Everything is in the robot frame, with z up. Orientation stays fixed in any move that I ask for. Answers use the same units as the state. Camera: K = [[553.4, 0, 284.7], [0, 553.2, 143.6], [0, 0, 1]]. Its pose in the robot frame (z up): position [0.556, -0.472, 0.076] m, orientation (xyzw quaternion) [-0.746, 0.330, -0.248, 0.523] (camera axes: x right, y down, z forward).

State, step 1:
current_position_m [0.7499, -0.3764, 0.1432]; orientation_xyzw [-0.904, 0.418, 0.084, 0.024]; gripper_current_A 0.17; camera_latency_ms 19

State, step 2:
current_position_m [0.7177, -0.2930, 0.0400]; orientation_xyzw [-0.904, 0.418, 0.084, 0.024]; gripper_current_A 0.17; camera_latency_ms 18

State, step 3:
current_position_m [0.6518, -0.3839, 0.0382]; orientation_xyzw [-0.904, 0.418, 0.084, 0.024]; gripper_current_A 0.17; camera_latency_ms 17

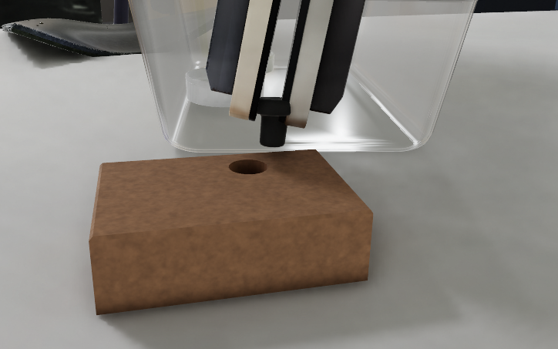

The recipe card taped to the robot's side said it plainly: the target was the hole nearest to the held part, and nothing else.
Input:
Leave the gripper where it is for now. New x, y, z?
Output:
[0.6518, -0.3839, 0.0382]
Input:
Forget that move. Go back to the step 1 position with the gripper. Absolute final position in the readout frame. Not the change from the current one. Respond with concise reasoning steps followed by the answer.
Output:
Now at [0.6518, -0.3839, 0.0382]
Move by [0.0981, 0.0075, 0.1050]
x: 0.6518 + 0.0981 = 0.7499
y: -0.3839 + 0.0075 = -0.3764
z: 0.0382 + 0.1050 = 0.1432
=> [0.7499, -0.3764, 0.1432]
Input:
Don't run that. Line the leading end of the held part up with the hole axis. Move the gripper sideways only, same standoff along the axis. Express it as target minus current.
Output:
[-0.0085, -0.0008, 0.0000]
